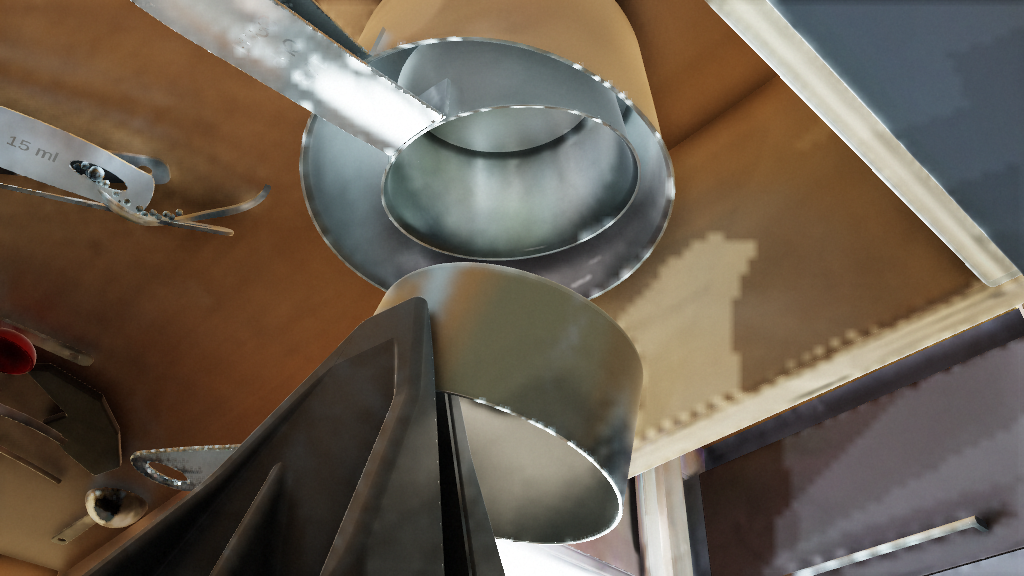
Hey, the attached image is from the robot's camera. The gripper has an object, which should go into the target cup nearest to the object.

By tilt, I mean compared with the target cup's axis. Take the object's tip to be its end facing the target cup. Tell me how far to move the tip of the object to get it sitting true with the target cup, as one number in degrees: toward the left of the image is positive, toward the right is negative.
13°
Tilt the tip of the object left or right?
Left
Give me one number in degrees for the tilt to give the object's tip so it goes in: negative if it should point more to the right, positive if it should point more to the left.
+13°
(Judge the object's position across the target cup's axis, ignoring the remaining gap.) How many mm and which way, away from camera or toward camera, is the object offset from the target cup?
2 mm away from the camera.
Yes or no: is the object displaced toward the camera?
No
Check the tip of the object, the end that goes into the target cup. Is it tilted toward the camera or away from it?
Toward the camera
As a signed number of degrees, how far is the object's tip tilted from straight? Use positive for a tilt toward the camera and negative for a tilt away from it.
+2°
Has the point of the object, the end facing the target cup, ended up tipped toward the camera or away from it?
Toward the camera
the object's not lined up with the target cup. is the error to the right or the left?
to the right
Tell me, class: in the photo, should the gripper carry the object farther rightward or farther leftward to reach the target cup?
It should carry it farther leftward.
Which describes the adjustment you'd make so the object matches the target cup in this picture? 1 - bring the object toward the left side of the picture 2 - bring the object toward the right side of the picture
1
